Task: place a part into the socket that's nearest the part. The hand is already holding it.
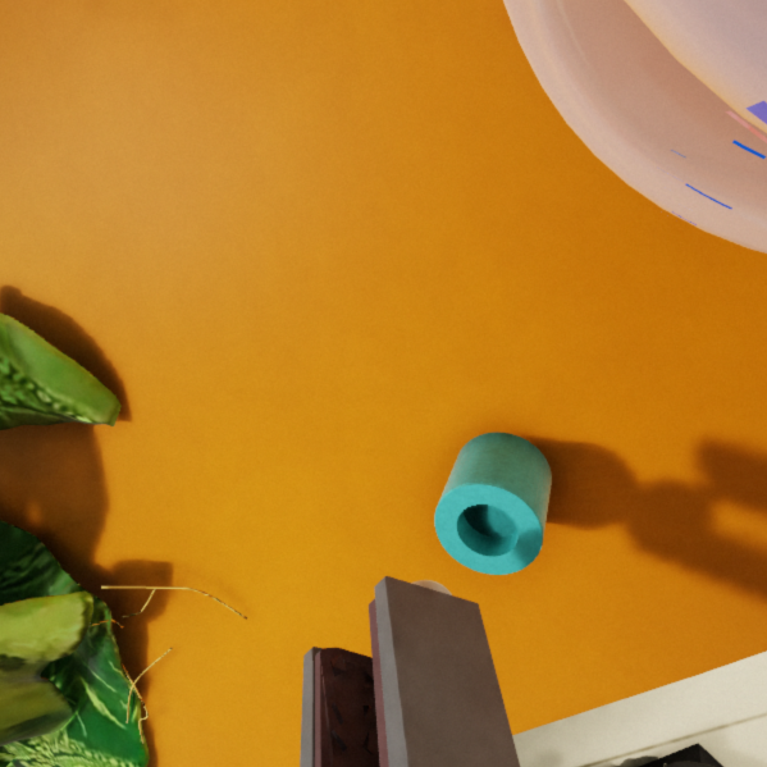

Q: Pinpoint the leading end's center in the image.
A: (431, 600)
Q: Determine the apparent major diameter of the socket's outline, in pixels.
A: 63 px
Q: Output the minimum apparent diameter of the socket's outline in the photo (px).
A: 49 px
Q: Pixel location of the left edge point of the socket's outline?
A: (457, 520)
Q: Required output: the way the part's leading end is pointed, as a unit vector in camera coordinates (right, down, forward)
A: [0.32, -0.35, 0.88]
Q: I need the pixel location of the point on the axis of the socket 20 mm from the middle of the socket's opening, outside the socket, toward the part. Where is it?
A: (469, 592)
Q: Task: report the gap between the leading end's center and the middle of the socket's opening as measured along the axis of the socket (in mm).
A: 22 mm
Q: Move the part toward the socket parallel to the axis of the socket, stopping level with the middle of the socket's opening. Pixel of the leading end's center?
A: (454, 534)
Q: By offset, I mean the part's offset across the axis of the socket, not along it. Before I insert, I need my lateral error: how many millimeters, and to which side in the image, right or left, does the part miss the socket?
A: 7 mm, left
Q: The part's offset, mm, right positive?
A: -7 mm
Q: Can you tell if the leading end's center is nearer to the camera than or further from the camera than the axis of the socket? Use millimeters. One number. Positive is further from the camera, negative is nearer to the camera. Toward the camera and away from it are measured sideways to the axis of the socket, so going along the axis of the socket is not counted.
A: +4
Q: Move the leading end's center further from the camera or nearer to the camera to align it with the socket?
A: Nearer
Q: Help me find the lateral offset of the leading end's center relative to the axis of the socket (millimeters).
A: 8 mm
